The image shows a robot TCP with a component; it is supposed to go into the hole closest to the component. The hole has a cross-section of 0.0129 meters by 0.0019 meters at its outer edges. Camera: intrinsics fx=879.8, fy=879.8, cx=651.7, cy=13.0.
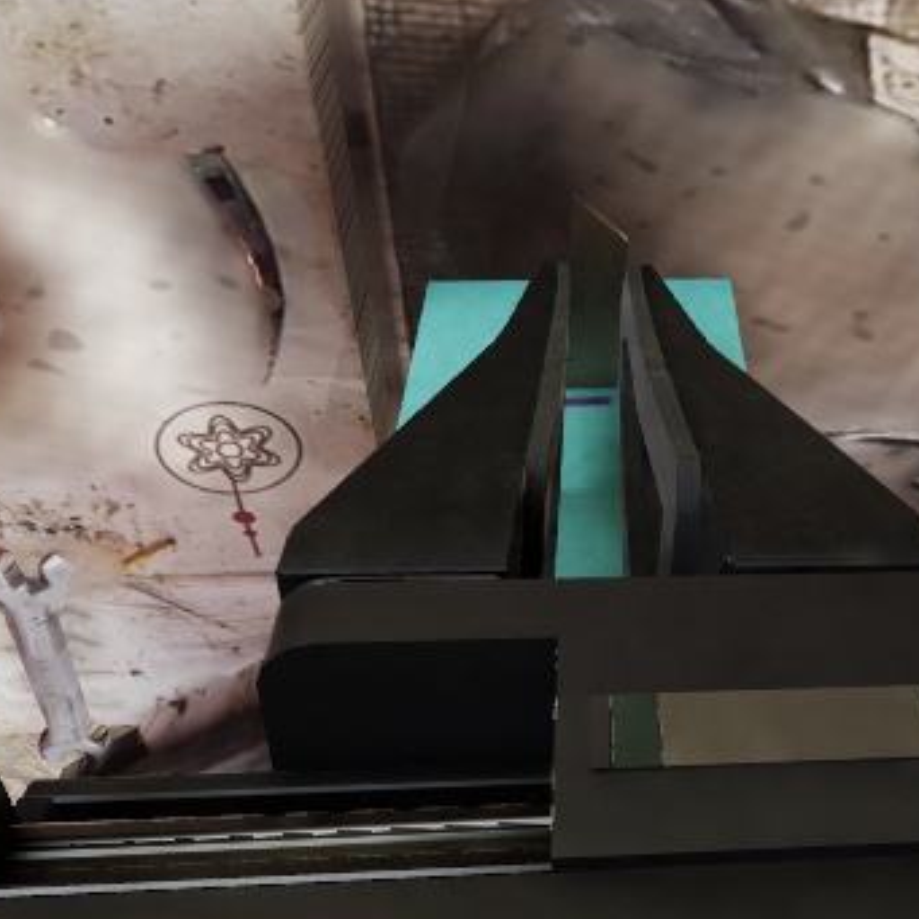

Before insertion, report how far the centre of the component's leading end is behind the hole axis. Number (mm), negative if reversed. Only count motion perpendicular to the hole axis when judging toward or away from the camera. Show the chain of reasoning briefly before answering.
Leading end at (587, 386), hole at (578, 401)
Gap along the axis ≈ 1.2 mm
Pushed straight in, it lands at (587, 390)
Its miss has a component of 10.7 px away from the viewer
Scale that way ≈ 4.21 px/mm
Offset = 10.7 / 4.21 = 2.5 mm
So: 2.5

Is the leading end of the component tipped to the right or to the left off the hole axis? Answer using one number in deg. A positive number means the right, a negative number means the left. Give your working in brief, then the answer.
Leading end at (587, 386)
50 mm back along its center line: (594, 249)
If it were straight, that would be at (589, 205)
The difference has a component of 4.9 px to the right
At about 5.7 px/mm, that's 4.9 / 5.7 = 0.9 mm
Its tail end leans asin(0.9 / 50) = 1° that way, so its leading end points to the left
So: -1

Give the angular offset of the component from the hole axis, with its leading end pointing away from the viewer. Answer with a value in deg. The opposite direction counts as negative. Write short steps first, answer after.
Leading end at (587, 386)
50 mm back along its center line: (594, 249)
If it were straight, that would be at (589, 205)
The difference has a component of 39.9 px toward the viewer
At about 4.04 px/mm, that's 39.9 / 4.04 = 9.9 mm
Its tail end leans asin(9.9 / 50) = 11° that way, so its leading end points away from the viewer
So: 11
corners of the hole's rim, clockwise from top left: (547, 398), (609, 397), (609, 405), (547, 406)
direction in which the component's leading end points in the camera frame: [-0.07, 0.75, 0.66]
